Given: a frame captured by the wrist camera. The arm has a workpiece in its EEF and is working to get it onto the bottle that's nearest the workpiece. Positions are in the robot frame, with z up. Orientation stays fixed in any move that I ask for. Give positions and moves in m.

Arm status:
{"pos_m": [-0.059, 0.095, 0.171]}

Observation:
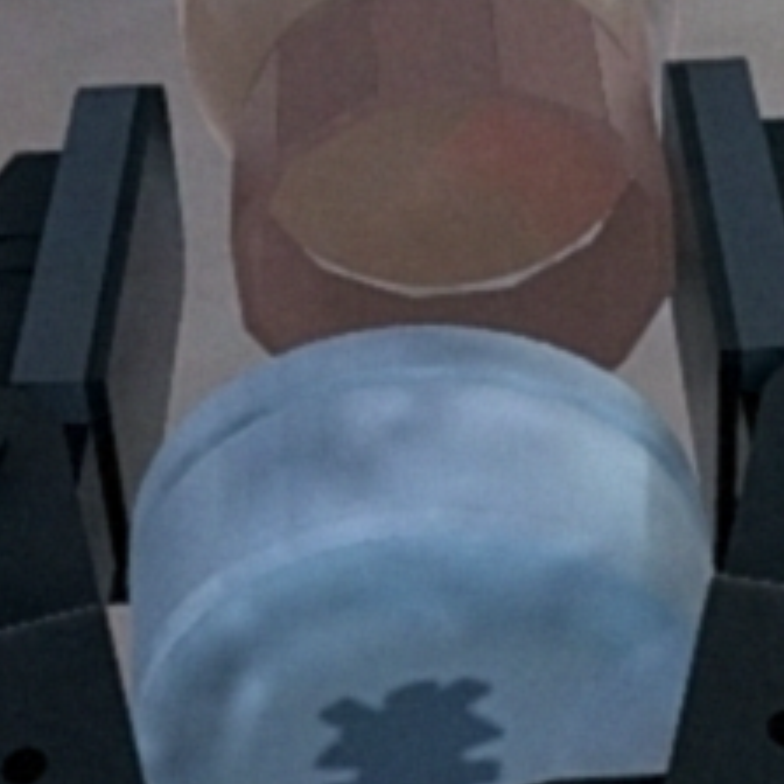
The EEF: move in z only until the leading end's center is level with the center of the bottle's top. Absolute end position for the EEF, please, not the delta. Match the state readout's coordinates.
[-0.059, 0.095, 0.150]
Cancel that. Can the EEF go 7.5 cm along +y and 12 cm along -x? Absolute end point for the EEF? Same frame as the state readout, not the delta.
[-0.179, 0.170, 0.171]
